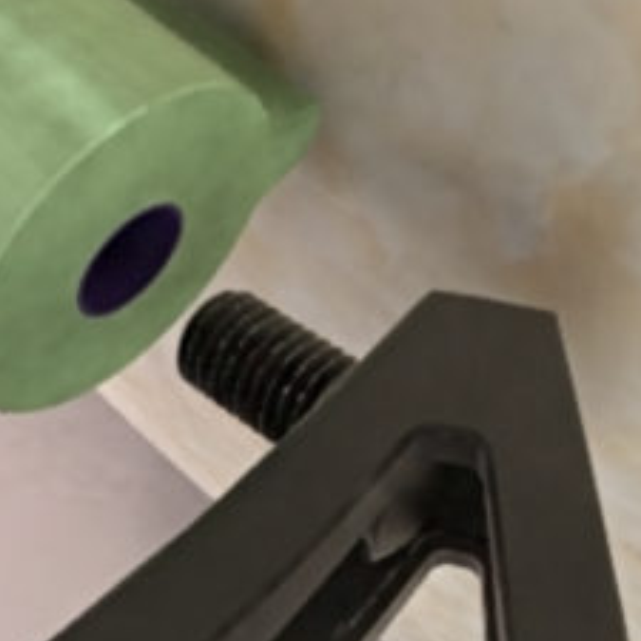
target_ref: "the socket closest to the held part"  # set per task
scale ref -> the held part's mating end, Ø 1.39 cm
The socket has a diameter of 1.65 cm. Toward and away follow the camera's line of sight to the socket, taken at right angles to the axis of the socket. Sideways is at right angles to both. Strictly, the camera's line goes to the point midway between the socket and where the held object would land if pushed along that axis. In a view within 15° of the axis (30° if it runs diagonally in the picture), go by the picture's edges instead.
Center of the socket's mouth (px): [132, 261]
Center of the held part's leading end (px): [209, 334]
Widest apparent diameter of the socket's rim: 130 px
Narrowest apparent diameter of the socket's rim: 56 px
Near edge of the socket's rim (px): [109, 241]
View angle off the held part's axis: 58 deg
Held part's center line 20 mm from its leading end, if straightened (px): [332, 436]
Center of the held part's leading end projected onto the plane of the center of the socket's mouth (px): [141, 274]
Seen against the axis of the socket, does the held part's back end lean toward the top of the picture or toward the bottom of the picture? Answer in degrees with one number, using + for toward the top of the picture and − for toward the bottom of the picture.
6
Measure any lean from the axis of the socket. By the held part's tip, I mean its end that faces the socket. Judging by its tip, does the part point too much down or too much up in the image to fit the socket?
down
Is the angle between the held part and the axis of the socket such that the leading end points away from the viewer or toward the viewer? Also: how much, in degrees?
Away, 13 deg
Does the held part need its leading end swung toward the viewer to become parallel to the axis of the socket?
Yes
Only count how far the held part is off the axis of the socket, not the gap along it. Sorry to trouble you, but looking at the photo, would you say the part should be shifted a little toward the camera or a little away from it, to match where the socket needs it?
toward
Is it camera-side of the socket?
No.
